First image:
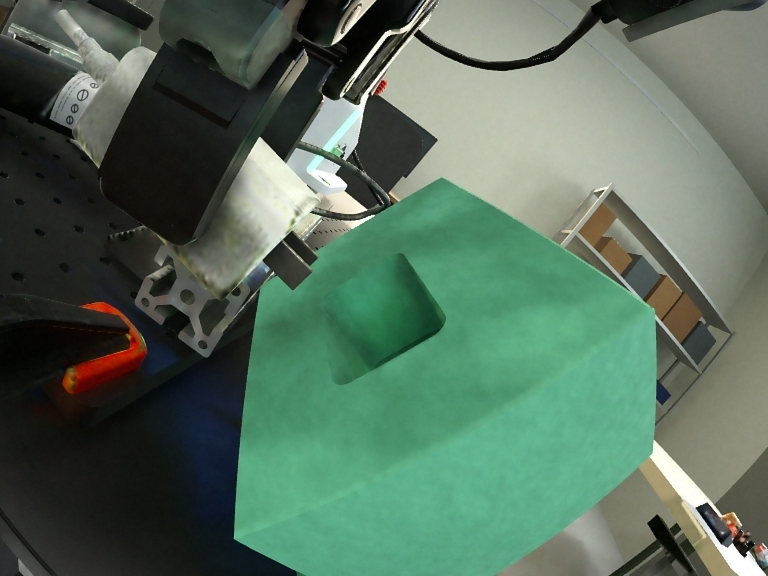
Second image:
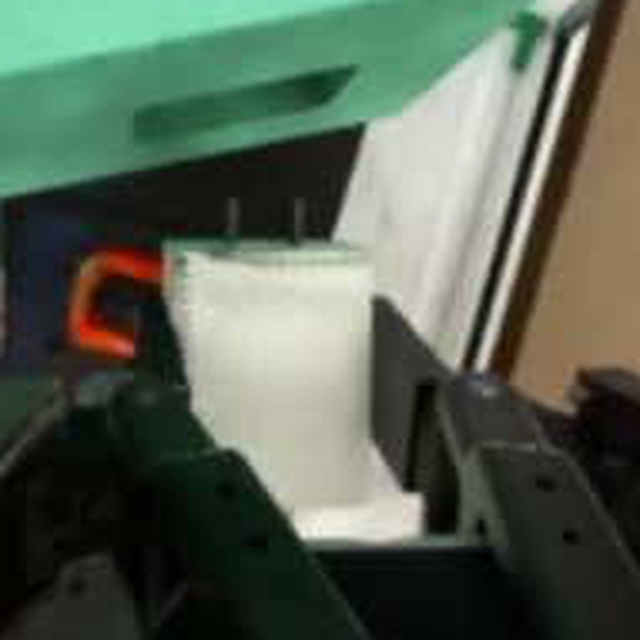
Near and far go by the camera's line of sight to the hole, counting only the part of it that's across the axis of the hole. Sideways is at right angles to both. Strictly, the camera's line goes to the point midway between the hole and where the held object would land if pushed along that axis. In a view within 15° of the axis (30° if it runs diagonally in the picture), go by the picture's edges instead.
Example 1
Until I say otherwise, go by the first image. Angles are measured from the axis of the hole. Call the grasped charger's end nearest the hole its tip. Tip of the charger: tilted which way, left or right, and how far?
10° to the right

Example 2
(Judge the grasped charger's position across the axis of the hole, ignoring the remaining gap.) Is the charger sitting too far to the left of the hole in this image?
Yes

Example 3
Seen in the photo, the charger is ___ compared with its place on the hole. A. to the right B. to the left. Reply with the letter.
B

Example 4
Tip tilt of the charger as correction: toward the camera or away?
As correction, the tip should be tilted 14° away from the camera.

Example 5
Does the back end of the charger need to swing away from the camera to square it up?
No

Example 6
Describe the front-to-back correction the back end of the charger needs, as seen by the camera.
Leaning toward the camera
